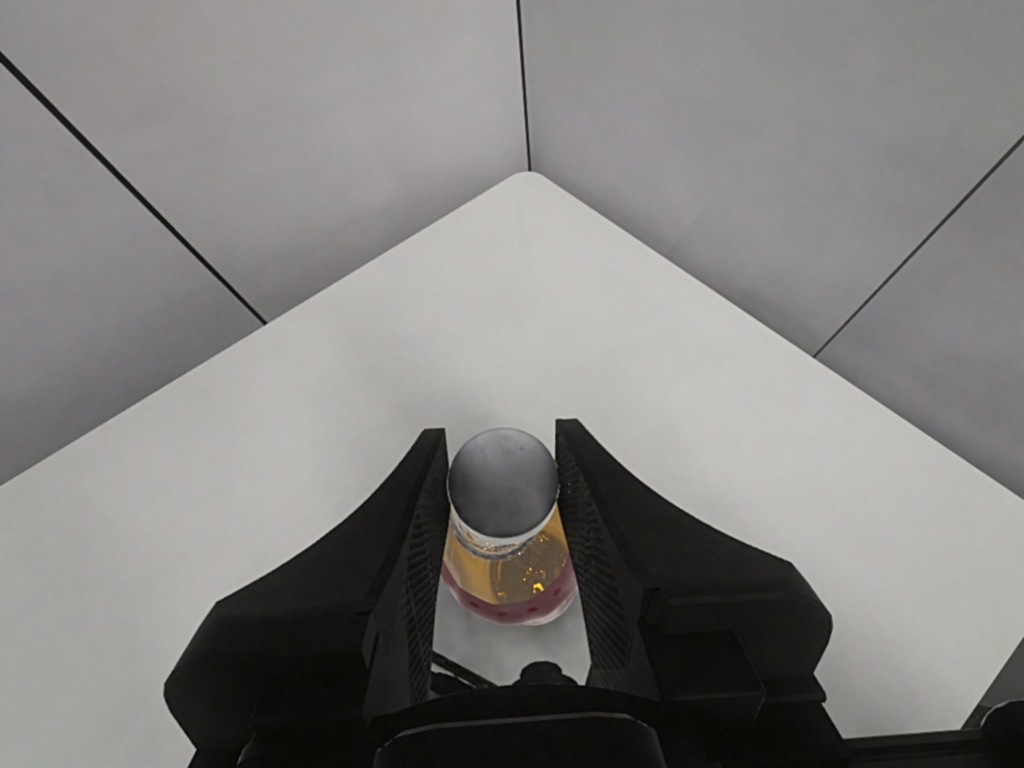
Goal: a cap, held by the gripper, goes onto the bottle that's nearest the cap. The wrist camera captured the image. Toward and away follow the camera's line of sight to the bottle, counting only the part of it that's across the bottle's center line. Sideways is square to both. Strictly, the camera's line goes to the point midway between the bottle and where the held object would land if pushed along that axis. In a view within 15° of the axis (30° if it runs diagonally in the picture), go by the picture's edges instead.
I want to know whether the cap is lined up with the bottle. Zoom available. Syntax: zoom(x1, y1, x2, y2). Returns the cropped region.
zoom(390, 420, 590, 620)
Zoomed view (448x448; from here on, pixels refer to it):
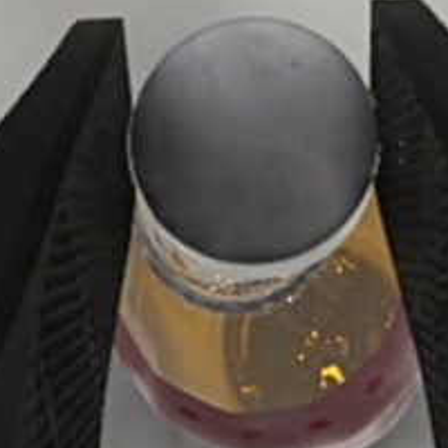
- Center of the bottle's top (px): (222, 177)
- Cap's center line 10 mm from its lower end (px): (254, 136)
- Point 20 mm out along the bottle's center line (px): (197, 134)
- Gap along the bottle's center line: 5.2 mm
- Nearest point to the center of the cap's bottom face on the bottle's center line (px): (216, 167)
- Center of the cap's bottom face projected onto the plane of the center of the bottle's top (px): (262, 167)
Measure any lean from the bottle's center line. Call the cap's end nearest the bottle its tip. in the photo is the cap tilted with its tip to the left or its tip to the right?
left
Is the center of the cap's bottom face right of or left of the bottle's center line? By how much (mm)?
5.3 mm right
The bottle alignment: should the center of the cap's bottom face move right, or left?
Left
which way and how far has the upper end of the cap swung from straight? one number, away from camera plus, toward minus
-3°
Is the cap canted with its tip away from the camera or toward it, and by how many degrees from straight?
Tip away from the camera, 3°
